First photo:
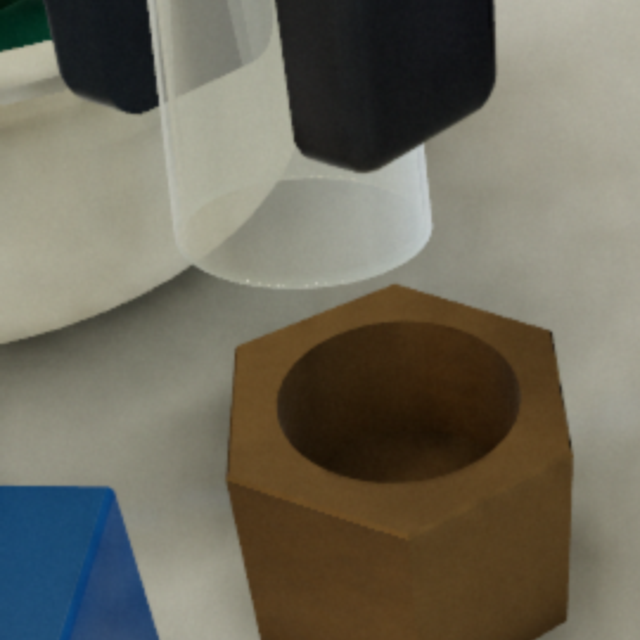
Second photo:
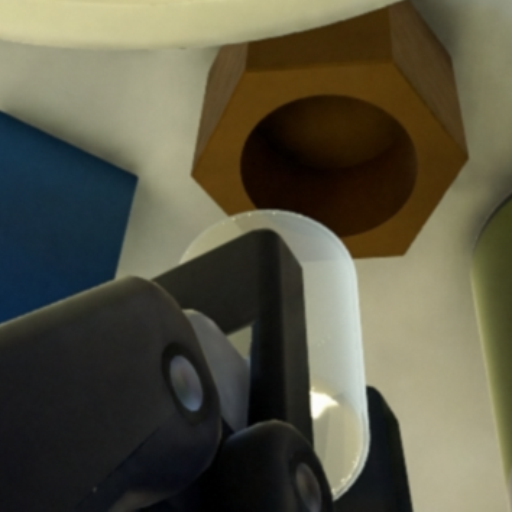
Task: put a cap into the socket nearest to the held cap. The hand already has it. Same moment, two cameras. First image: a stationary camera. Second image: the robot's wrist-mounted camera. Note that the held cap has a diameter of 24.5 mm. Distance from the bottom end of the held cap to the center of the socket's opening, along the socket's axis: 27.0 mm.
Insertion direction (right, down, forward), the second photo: [0.01, -0.54, 0.84]
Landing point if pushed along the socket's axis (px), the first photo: (332, 422)

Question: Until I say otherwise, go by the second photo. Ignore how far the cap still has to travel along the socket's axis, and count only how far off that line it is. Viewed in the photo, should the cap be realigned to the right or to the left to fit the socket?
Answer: Right

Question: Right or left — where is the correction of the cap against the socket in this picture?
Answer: Right
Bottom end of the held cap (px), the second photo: (266, 287)
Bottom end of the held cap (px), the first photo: (306, 228)
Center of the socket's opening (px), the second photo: (328, 169)

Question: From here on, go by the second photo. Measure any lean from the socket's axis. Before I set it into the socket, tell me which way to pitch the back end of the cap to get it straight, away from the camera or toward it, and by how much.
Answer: Away from the camera by 8°

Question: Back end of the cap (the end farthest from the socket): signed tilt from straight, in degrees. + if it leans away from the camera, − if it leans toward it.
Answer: -8°
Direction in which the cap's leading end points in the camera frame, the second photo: [-0.07, -0.42, 0.91]

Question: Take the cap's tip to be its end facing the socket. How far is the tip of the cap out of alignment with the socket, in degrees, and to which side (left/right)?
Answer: 4 degrees, left
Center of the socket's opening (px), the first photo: (400, 397)
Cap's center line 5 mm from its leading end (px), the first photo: (301, 183)
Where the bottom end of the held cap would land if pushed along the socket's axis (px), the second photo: (274, 168)

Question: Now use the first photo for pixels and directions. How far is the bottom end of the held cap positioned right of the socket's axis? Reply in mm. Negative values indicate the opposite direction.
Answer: -7.9
